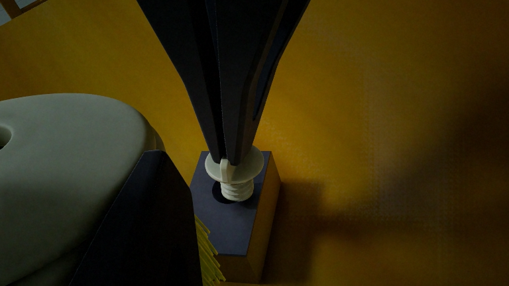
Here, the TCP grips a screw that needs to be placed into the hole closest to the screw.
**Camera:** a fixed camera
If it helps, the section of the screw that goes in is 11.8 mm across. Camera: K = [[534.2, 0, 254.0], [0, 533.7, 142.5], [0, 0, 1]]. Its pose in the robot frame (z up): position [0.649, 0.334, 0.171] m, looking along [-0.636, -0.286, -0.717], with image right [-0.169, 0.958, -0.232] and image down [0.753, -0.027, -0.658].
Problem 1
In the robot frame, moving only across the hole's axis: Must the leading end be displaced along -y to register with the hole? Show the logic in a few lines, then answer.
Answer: Move right ≈ -1.5 mm, along [-0.50, 0.87, 0.00]
Move farther from the camera ≈ 5.5 mm, along [-0.87, -0.50, 0.00]
y: -1.5 × 0.87 + 5.5 × -0.5 = -4.1 mm
Answer: yes

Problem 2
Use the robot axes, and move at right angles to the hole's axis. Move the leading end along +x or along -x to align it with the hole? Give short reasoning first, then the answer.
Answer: Move right ≈ -1.5 mm, along [-0.50, 0.87, 0.00]
Move farther from the camera ≈ 5.5 mm, along [-0.87, -0.50, 0.00]
x: -1.5 × -0.5 + 5.5 × -0.87 = -4.0 mm
Answer: -x

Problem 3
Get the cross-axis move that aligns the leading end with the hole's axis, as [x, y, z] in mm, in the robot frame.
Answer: [-4.0, -4.1, 0.0]

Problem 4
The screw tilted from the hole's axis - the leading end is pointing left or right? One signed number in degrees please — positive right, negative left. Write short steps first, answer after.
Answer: Leading end at (237, 191)
10 mm back along its center line: (235, 172)
If it were straight, that would be at (230, 174)
The difference has a component of 5.6 px right
At about 2.87 px/mm, that's 5.6 / 2.87 = 2.0 mm
Its upper end leans asin(2.0 / 10) = 12° that way, so its leading end points left
Answer: -12

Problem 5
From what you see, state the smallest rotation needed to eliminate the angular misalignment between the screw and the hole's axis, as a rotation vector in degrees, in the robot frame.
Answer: [9, 7, 0]

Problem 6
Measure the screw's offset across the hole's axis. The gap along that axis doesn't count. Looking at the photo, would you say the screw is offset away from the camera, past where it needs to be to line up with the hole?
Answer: No

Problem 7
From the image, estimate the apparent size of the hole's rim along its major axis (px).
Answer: 40

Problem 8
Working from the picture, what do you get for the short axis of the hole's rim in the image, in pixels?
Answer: 30

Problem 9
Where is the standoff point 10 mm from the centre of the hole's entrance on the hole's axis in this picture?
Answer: (223, 170)

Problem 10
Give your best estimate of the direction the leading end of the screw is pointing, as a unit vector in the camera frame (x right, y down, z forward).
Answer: [0.06, 0.75, 0.66]

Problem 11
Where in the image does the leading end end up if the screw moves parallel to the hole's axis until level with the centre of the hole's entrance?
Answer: (239, 196)
